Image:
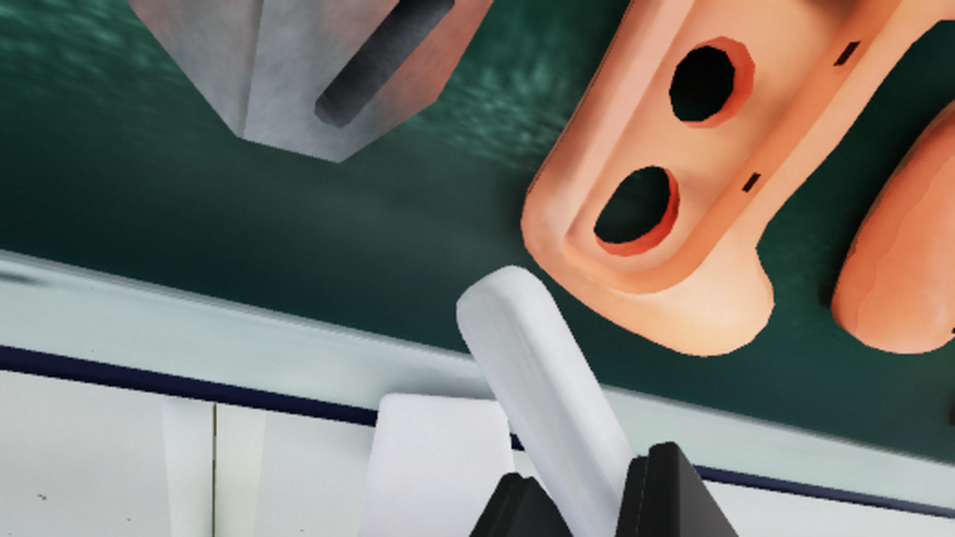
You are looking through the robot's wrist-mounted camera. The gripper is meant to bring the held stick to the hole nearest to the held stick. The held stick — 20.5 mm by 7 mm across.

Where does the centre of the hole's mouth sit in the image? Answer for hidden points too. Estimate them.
(383, 55)
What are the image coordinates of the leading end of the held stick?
(481, 279)
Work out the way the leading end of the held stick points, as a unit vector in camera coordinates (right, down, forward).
[-0.48, -0.88, -0.06]
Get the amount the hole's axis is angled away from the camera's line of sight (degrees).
60
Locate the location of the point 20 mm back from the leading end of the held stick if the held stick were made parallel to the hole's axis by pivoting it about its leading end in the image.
(558, 377)
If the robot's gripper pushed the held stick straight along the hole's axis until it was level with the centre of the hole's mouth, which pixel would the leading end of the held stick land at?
(369, 138)
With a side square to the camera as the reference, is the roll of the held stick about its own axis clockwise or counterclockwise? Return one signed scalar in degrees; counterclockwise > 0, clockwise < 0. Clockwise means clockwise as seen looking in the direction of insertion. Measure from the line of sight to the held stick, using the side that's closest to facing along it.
-32
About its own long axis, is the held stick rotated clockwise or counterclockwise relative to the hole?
Counterclockwise
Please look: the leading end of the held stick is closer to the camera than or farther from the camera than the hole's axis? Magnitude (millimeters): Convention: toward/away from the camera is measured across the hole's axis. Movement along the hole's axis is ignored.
13.0 mm farther
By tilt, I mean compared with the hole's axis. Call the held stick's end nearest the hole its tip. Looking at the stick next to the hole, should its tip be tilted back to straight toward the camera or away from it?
Its tip should be tilted back toward the camera.
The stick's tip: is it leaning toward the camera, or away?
away
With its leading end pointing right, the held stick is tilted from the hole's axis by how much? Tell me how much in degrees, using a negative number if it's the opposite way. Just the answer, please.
10
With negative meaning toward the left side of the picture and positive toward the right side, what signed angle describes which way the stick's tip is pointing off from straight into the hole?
+10°
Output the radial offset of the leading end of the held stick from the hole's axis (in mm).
15.4
